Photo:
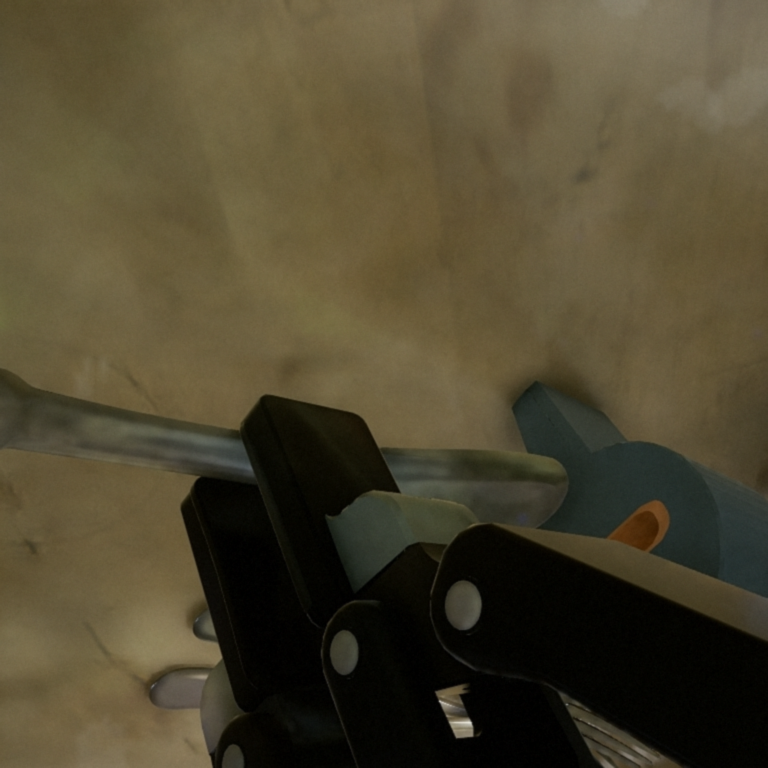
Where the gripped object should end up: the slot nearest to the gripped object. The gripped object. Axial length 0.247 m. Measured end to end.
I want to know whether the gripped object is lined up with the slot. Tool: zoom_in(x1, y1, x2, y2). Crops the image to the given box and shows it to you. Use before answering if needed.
zoom_in(210, 230, 680, 700)
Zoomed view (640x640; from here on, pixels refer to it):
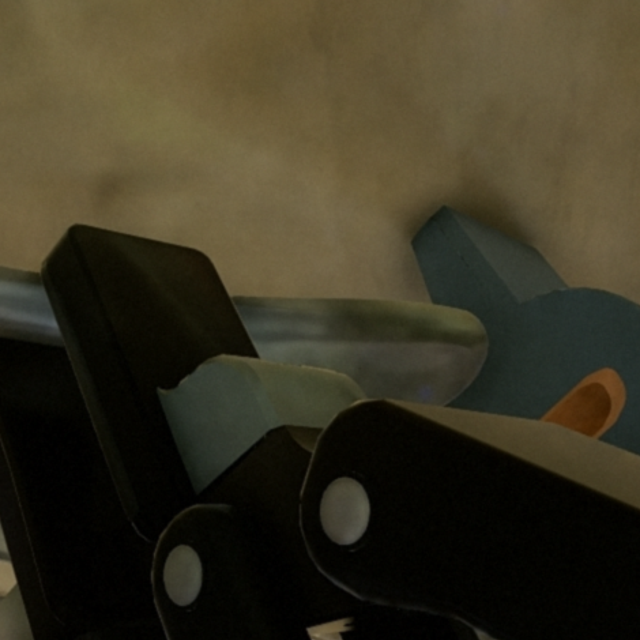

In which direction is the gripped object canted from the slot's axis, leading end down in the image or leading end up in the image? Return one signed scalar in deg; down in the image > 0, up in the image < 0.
-7

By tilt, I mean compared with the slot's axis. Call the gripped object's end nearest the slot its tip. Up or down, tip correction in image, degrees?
Down 7°

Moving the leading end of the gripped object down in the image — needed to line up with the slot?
yes
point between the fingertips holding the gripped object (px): (85, 314)

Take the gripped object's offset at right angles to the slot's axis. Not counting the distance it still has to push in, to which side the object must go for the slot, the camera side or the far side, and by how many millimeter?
To the camera side, 9.6 mm.

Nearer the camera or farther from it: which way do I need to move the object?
Nearer the camera.
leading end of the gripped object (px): (464, 378)

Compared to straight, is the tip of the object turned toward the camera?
No

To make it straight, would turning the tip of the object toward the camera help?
Yes
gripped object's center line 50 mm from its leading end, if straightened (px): (217, 285)
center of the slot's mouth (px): (544, 449)
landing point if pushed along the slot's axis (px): (515, 397)
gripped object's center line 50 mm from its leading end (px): (235, 341)
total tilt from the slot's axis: 12°
